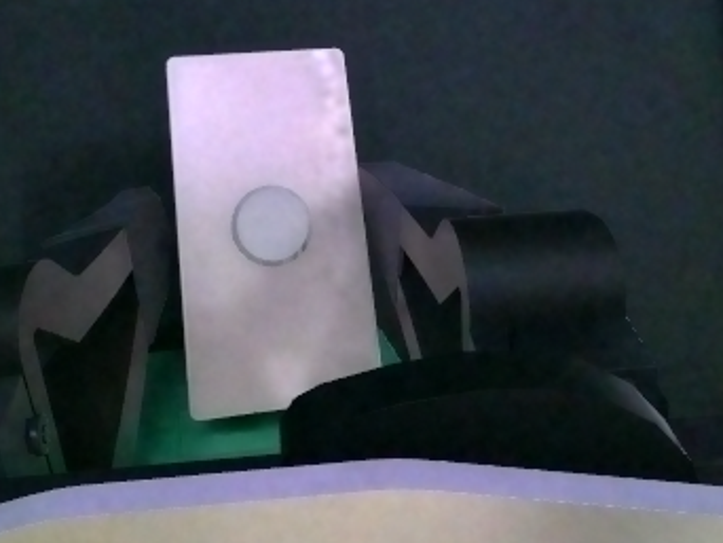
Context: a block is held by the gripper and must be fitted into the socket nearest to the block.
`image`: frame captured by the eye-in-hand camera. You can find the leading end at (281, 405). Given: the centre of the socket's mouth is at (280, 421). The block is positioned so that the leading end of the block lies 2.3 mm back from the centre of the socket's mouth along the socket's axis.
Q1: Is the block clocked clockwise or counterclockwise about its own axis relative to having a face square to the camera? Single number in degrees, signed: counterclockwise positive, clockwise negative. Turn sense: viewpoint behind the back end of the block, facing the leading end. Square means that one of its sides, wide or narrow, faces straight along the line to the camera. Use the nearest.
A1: 5

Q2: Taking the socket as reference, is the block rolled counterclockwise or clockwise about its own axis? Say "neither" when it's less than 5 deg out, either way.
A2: neither

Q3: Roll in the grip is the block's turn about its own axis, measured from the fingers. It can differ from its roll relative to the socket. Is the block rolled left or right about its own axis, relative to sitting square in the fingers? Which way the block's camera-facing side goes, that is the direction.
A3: right

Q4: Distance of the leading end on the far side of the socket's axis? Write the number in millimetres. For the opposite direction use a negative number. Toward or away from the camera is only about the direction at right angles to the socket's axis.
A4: 2.8

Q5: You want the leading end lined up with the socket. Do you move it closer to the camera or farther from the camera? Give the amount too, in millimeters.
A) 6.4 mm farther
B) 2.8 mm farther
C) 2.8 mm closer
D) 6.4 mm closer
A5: C

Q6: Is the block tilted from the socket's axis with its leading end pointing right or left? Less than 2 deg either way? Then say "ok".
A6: ok

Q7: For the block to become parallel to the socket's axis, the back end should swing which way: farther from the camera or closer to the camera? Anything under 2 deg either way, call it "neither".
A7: closer

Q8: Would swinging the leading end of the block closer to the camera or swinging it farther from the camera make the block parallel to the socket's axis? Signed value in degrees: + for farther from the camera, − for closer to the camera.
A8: 12

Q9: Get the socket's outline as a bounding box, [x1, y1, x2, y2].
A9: [168, 389, 396, 458]

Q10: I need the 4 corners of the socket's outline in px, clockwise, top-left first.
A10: (177, 411), (375, 389), (396, 433), (168, 458)

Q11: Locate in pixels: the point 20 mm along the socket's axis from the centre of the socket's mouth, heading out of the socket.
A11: (270, 323)

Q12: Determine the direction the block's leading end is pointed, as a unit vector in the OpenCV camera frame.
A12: [0.08, 0.99, -0.13]

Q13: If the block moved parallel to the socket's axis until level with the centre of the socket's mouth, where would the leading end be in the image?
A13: (282, 416)
